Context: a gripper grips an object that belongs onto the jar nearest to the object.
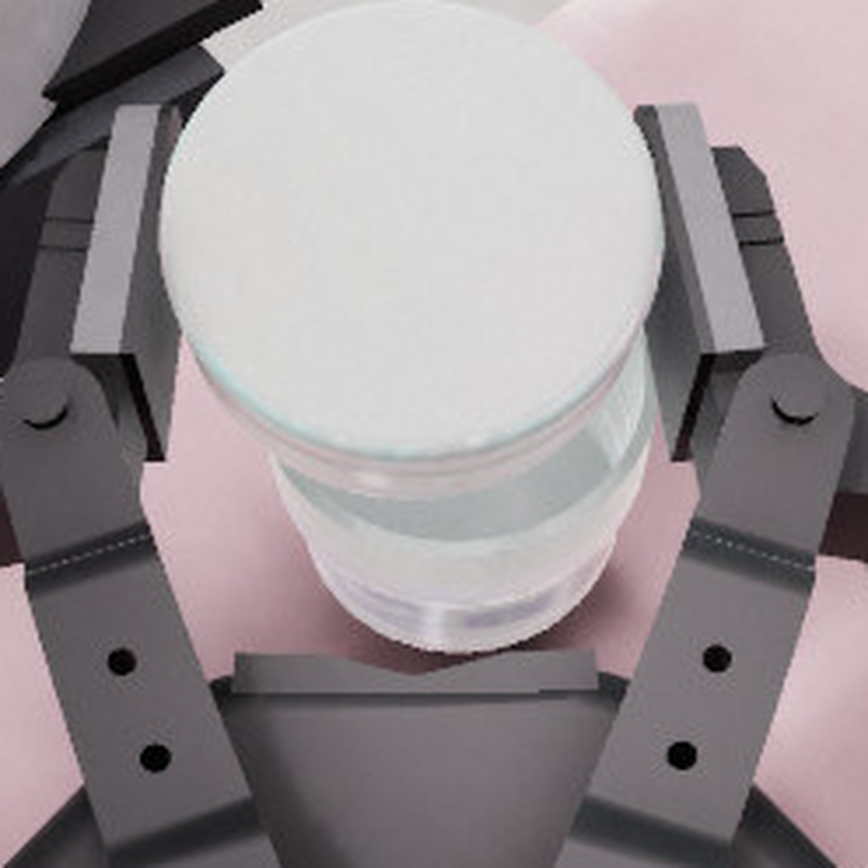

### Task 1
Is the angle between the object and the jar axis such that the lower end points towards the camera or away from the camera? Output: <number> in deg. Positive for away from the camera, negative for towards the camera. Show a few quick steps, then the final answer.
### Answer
If it were straight, the object would be seen about 34° from end-on
It's seen about 22° from end-on
Its upper end leans 34 - 22 = 12° towards the camera, so its lower end points away from the camera
Answer: +12

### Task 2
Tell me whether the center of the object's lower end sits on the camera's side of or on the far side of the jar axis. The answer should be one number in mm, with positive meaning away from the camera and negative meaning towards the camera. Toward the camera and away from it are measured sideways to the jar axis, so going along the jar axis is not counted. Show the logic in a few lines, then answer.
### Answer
Lower end at x=411, y=276, jar at x=457, y=368
Gap along the axis ≈ 11.7 mm
Pushed straight on, it lands at x=414, y=327
Its miss has a component of 43.3 px away from the camera
Scale that way ≈ 6.72 px/mm
Offset = 43.3 / 6.72 = 6.4 mm
Answer: +6.4

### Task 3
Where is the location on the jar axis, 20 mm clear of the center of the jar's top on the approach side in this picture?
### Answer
x=455, y=280

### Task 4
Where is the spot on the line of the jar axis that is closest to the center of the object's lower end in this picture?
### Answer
x=456, y=319
